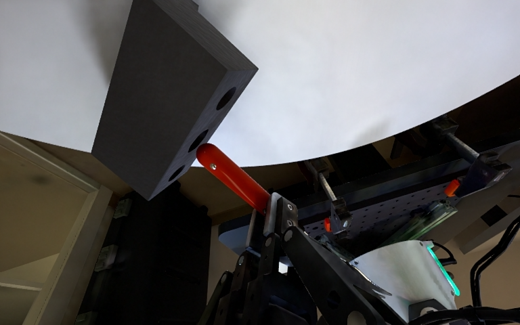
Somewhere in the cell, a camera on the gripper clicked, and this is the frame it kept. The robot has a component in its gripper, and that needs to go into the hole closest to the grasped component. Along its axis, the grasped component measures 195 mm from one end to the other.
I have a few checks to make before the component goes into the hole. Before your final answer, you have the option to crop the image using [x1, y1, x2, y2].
[160, 130, 260, 230]
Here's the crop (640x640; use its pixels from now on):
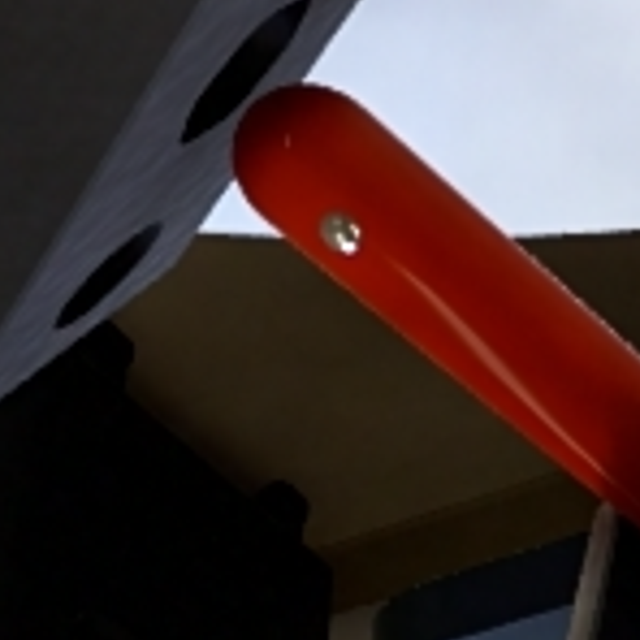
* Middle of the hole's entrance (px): (245, 70)
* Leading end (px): (249, 107)
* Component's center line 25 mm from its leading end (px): (415, 250)
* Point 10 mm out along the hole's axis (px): (313, 129)
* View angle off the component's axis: 79°
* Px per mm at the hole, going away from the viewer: 2.0
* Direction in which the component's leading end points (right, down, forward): [-0.75, -0.66, -0.09]
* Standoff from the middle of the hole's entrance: 2.8 mm
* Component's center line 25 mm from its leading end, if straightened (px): (414, 251)
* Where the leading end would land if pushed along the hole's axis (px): (230, 91)
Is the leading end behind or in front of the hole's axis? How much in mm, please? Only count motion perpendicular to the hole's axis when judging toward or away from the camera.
Behind, 1.6 mm
